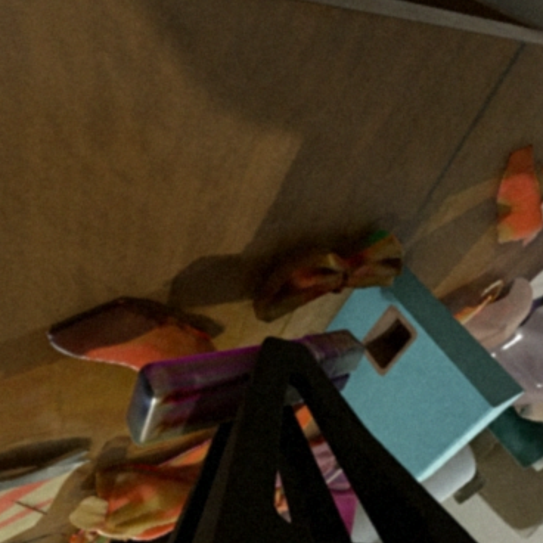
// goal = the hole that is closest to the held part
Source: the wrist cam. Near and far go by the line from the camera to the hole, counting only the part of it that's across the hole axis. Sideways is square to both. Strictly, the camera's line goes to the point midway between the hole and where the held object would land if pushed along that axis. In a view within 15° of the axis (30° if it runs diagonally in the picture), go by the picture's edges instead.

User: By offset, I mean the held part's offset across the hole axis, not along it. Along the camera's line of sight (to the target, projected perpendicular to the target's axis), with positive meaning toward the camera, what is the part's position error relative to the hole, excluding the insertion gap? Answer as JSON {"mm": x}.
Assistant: {"mm": 2.7}
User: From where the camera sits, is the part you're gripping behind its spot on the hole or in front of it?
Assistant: In front
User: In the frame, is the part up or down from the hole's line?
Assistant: It's down from the line in the frame.
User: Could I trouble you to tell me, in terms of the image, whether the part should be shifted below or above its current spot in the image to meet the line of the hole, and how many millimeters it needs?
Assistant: Above, 2.8 mm
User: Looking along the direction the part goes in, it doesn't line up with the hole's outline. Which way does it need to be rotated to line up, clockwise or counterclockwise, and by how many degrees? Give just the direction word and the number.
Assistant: clockwise 11.2
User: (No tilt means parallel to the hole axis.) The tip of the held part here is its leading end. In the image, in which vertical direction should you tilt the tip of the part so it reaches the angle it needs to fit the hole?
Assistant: Up
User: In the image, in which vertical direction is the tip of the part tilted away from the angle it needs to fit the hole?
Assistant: Down
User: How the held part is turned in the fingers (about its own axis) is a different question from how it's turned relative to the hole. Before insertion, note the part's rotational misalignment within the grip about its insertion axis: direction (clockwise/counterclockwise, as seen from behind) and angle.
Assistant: Counterclockwise, 13.1°
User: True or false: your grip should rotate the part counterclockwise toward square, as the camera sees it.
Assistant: False
